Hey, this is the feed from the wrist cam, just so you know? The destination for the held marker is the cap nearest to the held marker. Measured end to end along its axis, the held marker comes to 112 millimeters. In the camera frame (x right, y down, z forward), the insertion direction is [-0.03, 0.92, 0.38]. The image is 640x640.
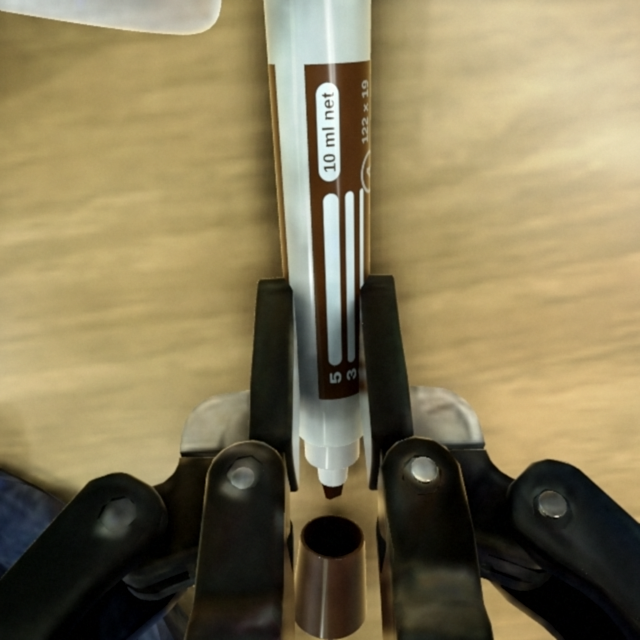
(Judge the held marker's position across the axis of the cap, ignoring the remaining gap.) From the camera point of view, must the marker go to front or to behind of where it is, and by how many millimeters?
To front, 4.1 mm
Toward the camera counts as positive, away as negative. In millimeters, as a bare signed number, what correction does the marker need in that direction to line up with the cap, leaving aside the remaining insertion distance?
4.1
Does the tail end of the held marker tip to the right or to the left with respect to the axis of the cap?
Left
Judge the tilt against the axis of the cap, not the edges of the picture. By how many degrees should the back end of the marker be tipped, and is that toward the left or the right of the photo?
4°, toward the right.
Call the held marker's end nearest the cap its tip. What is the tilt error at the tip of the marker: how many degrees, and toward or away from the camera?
2° away from the camera
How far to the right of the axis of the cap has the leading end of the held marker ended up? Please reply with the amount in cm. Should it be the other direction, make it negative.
0.02
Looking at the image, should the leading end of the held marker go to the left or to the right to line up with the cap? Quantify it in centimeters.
Left, 0.02 cm
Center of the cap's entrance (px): [332, 535]
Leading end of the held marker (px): [335, 498]
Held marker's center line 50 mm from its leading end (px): [328, 306]
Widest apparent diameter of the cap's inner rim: 59 px
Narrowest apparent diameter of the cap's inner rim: 40 px
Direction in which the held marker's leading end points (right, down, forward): [0.03, 0.91, 0.41]
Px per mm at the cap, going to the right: 4.2
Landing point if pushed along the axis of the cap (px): [333, 524]
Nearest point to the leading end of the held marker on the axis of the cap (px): [333, 509]
